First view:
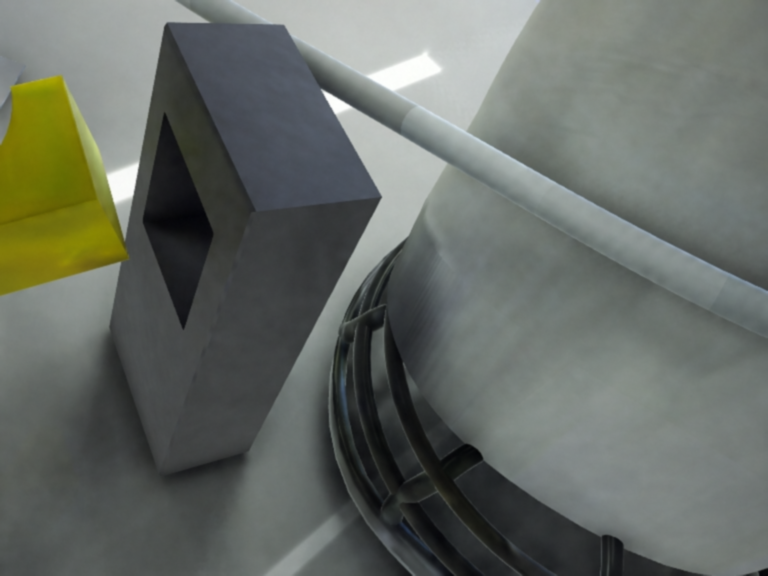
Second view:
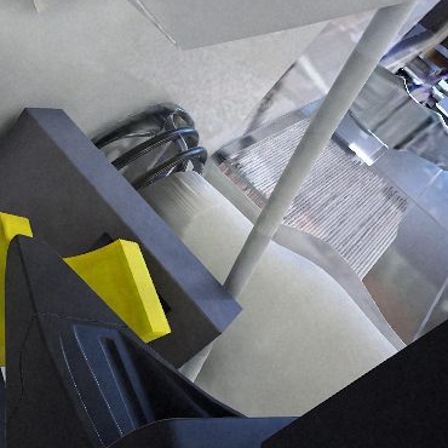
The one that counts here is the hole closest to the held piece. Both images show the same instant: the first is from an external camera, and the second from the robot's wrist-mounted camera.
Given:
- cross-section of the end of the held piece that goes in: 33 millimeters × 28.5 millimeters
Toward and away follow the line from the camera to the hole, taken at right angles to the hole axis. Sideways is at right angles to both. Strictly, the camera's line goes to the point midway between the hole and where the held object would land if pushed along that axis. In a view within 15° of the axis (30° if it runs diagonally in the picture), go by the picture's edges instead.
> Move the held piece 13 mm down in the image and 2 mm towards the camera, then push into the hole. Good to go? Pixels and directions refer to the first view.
No. Swing the held piece's tail end 10 degrees up in the image and 19 degrees towards the camera, pivoting on its leading end. Roll it 11 degrees counterclockwise, as seen from its tail end. Then make that move, and slide it straight in.
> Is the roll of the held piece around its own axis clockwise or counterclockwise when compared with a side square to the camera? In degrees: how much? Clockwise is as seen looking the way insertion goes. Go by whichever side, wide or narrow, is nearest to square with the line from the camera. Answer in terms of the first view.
Counterclockwise, 31 degrees
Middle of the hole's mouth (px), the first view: (174, 225)
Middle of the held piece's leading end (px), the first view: (99, 172)
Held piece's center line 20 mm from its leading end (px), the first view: (3, 197)
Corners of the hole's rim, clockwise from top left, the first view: (164, 111), (215, 228), (183, 331), (141, 222)
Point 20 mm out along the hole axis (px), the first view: (82, 236)
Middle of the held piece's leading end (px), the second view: (122, 302)
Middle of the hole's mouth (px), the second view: (110, 294)
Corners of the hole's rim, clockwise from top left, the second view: (104, 229), (171, 308), (115, 359), (56, 282)
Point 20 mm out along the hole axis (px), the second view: (82, 310)
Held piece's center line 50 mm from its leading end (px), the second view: (11, 292)
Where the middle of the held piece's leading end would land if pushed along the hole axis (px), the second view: (140, 290)
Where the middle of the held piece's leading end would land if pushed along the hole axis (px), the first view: (163, 167)
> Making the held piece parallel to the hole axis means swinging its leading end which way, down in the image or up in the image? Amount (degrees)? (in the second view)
Up, 21 degrees
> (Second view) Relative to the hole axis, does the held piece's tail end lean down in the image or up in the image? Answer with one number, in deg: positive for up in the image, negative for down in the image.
21
